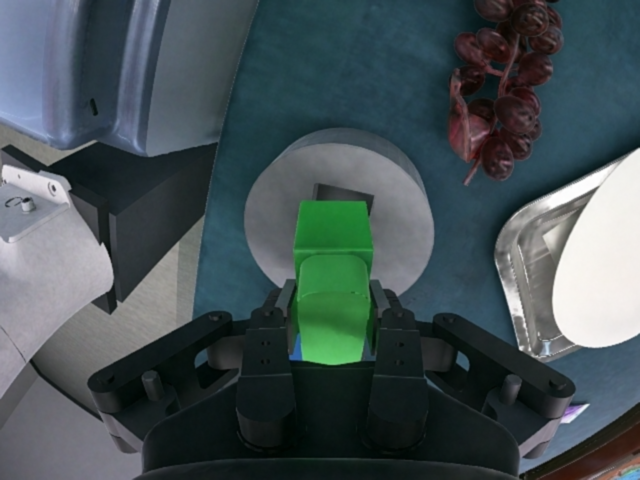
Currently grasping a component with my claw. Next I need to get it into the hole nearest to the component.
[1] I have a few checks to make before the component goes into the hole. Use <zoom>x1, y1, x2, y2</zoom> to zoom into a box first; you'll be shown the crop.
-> <zoom>200, 120, 440, 360</zoom>
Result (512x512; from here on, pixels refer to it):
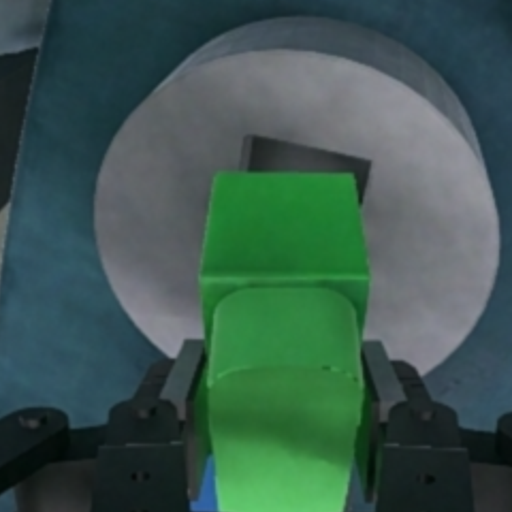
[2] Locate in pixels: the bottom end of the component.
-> (282,277)
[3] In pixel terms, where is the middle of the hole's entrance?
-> (289,256)
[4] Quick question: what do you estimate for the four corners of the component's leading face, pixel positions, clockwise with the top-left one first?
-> (212,169), (355,171), (336,361), (224,360)
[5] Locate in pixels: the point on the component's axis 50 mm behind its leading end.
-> (282,438)
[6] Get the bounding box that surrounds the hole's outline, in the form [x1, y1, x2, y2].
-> [215, 132, 377, 358]
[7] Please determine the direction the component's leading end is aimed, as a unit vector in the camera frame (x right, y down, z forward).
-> [0.03, -0.64, 0.77]
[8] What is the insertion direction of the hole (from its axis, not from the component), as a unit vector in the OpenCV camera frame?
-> [0.18, -0.53, 0.83]
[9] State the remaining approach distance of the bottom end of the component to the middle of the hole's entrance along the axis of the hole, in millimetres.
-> 13 mm
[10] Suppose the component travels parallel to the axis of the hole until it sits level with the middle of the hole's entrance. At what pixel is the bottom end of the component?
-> (289,251)
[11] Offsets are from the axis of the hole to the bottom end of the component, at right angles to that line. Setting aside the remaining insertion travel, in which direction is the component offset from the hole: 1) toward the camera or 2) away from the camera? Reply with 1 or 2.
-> 1
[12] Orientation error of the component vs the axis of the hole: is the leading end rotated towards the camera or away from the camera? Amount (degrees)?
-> towards, 5°
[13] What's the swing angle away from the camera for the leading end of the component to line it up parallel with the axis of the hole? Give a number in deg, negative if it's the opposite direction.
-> 5
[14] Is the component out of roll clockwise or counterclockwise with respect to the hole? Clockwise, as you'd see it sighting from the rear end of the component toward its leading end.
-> counterclockwise
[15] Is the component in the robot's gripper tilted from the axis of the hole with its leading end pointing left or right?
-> left
